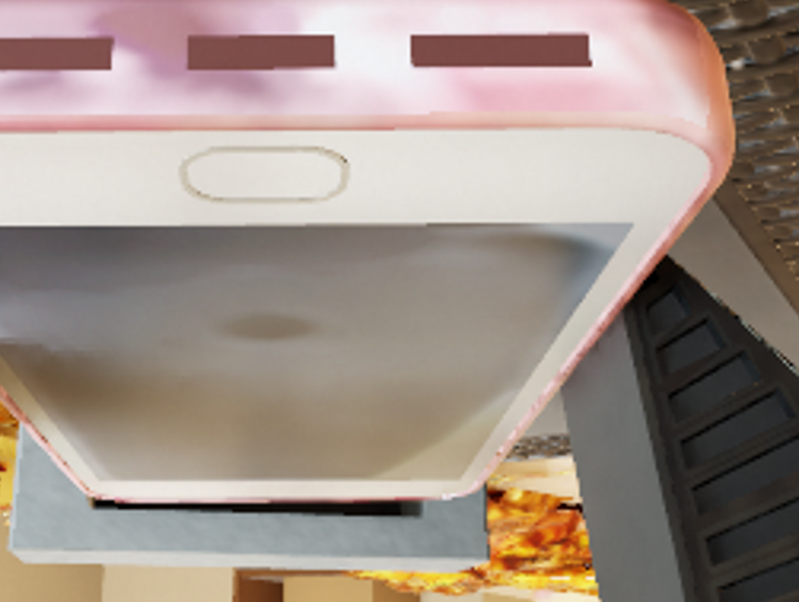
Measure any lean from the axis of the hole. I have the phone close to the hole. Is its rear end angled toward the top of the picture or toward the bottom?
Top

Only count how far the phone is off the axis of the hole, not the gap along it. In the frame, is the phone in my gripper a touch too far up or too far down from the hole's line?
down

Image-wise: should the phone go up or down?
Up

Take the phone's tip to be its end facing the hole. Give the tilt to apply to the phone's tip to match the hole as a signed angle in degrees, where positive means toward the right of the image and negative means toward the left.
-6°

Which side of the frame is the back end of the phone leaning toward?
Left

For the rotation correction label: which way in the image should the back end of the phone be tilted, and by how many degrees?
Right, 6°
